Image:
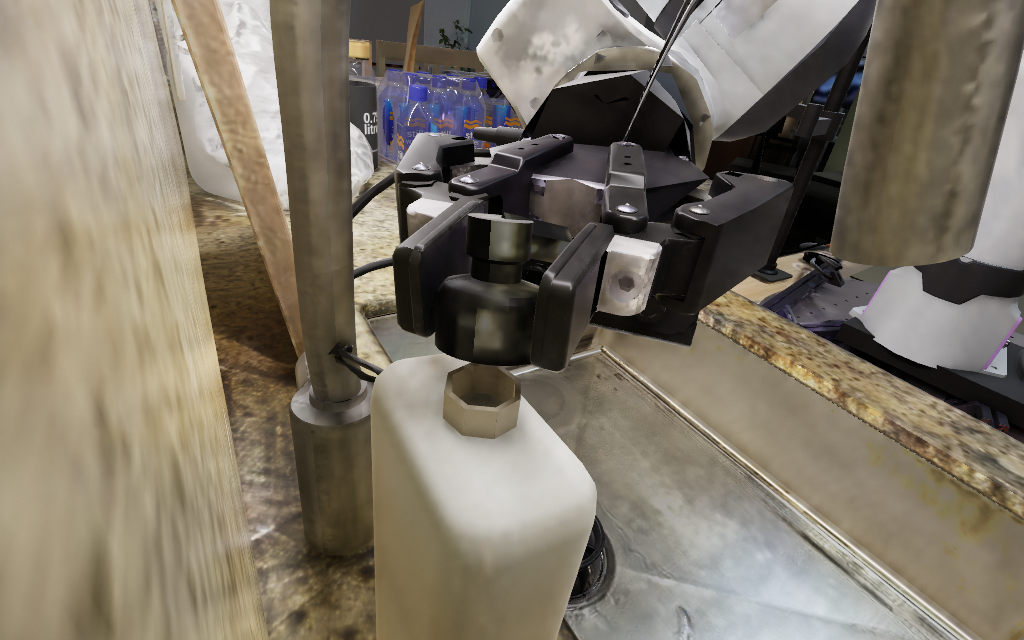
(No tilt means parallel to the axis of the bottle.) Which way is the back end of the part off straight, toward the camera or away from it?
Away from the camera, by 12°.
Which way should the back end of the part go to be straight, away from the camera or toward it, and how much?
Toward the camera, 12 degrees.
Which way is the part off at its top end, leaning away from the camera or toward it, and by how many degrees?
Away from the camera, 12°
